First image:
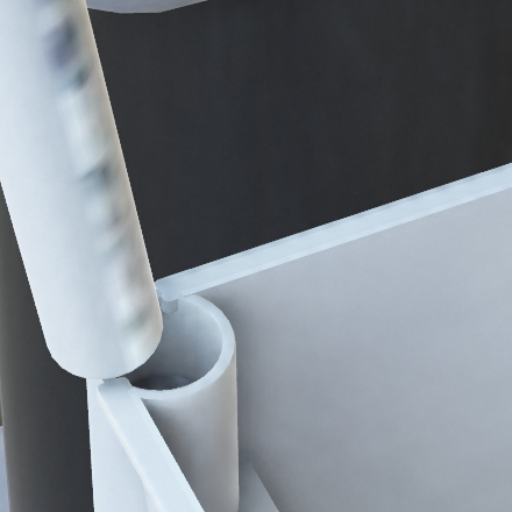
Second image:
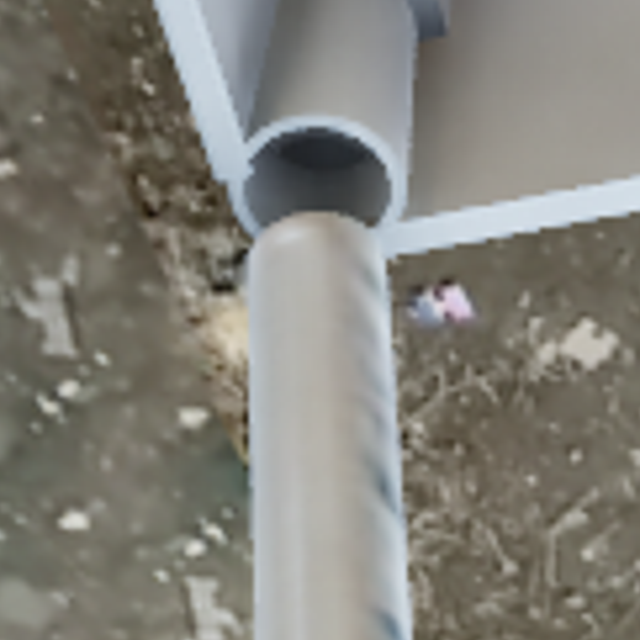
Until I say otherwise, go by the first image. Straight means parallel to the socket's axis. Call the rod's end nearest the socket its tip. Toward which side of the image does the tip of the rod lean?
Right

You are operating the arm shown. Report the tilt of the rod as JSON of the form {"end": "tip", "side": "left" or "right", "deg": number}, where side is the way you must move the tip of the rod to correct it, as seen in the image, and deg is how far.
{"end": "tip", "side": "left", "deg": 6.9}

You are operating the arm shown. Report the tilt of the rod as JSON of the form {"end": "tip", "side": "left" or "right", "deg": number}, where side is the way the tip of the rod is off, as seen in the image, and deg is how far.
{"end": "tip", "side": "right", "deg": 6.9}

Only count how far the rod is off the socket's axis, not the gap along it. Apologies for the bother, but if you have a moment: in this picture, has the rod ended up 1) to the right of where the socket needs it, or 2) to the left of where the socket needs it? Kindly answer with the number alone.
2

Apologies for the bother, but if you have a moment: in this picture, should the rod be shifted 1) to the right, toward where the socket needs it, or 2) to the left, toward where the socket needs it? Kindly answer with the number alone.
1

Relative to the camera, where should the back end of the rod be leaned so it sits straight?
Away from the camera

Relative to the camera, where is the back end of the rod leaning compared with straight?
Toward the camera

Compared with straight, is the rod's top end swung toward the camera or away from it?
The top end is swung toward the camera.

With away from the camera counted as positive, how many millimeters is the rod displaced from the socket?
-0.8 mm

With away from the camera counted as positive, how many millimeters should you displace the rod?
0.8 mm
